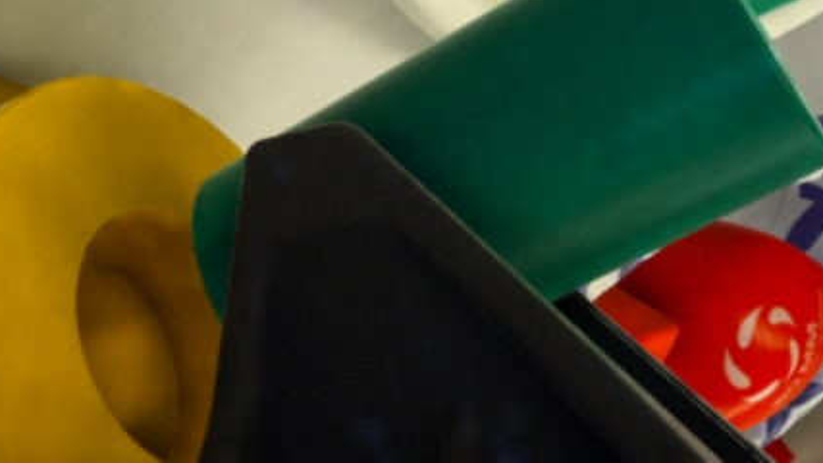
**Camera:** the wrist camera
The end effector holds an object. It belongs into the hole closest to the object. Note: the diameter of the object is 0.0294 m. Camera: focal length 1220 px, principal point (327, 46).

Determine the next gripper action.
Tilt the object's back end 4 degrees toward the bottom of the picture and 10 degrees nearer to the camera, pivoting on its leading end. Move the object 1.6 mm further from the camera. Then guide it straight in.

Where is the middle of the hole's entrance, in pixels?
(178, 332)

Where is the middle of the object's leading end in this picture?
(272, 289)

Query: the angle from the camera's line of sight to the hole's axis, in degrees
49 degrees

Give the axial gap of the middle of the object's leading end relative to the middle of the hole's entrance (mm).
16.4 mm

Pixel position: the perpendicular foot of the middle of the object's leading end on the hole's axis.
(280, 288)

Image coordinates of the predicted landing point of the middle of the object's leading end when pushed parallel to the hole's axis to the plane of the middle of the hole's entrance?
(169, 334)
